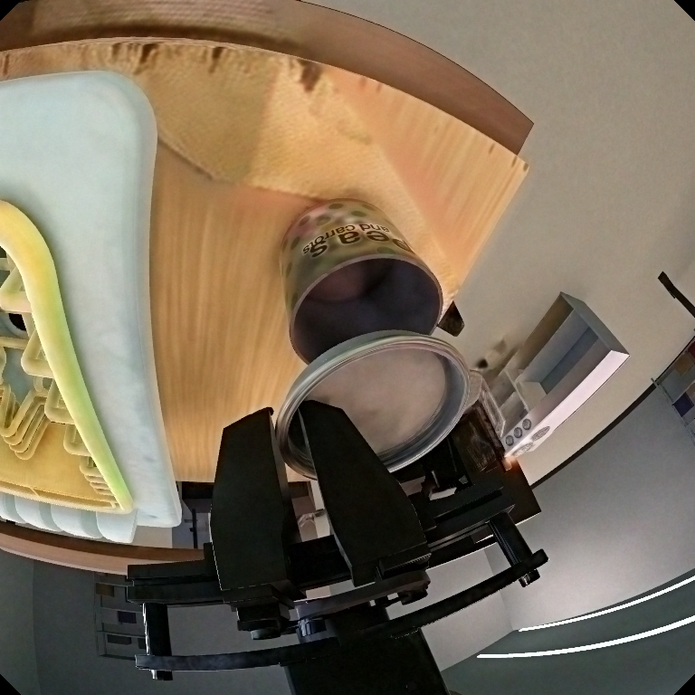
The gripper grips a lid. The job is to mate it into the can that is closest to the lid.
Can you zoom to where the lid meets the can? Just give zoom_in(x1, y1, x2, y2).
zoom_in(160, 170, 510, 520)
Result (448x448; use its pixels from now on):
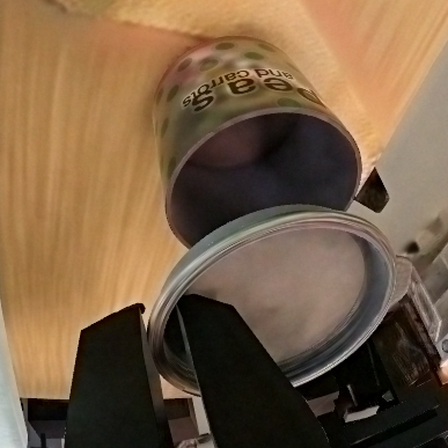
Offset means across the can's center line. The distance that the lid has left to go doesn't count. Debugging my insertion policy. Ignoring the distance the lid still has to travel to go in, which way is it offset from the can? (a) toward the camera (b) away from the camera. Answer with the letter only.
b
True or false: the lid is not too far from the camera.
False
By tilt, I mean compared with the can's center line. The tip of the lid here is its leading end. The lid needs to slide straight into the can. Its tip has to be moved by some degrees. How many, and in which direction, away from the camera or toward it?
8 degrees, toward the camera.
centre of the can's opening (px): (268, 197)
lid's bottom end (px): (270, 300)
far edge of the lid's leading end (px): (295, 354)
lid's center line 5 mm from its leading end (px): (277, 314)
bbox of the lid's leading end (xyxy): [156, 203, 370, 369]
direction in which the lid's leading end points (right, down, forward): [-0.28, -0.57, 0.77]
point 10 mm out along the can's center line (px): (277, 220)
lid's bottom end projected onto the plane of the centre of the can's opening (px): (240, 210)
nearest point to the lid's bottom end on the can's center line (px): (304, 286)
